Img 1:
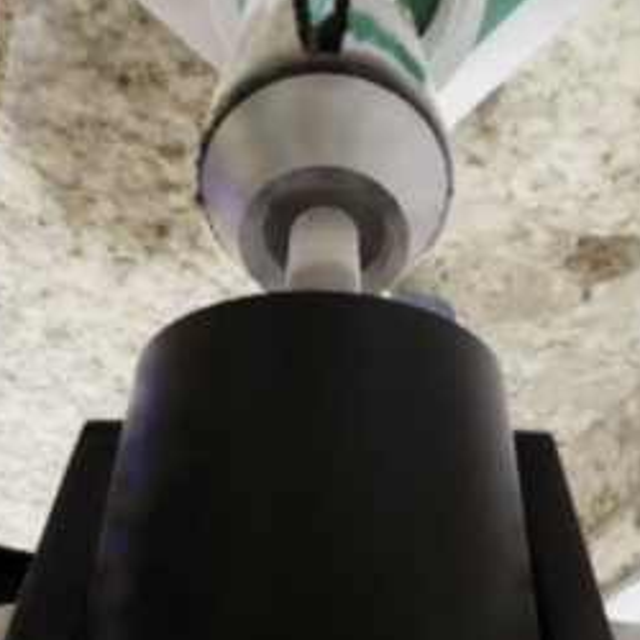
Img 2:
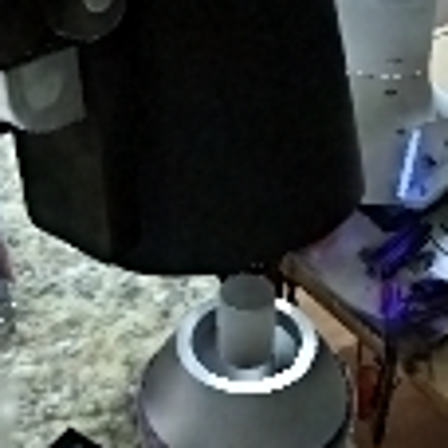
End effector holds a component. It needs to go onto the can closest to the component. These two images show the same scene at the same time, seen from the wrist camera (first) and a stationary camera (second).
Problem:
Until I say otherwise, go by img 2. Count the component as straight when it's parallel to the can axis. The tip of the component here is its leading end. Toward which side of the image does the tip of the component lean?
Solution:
Right
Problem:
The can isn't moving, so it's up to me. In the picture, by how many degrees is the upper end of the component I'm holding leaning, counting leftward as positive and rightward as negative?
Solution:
12°
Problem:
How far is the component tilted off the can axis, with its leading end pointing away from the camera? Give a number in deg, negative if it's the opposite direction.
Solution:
-10
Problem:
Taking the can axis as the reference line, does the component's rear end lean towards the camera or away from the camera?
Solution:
away
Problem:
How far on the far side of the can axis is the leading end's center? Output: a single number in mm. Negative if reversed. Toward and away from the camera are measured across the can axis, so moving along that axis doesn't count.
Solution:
+2.8
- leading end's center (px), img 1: [320, 398]
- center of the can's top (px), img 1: [323, 293]
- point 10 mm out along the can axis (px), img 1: [322, 333]
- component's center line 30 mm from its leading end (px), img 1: [313, 621]
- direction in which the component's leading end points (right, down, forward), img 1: [0.02, -0.85, 0.53]
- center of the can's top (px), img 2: [247, 290]
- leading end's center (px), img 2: [229, 204]
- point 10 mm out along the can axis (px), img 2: [247, 251]
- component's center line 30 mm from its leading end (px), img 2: [192, 50]
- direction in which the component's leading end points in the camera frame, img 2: [0.21, 0.88, 0.43]
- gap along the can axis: 19.1 mm
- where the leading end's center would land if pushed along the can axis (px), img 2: [229, 281]
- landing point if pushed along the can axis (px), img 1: [321, 315]
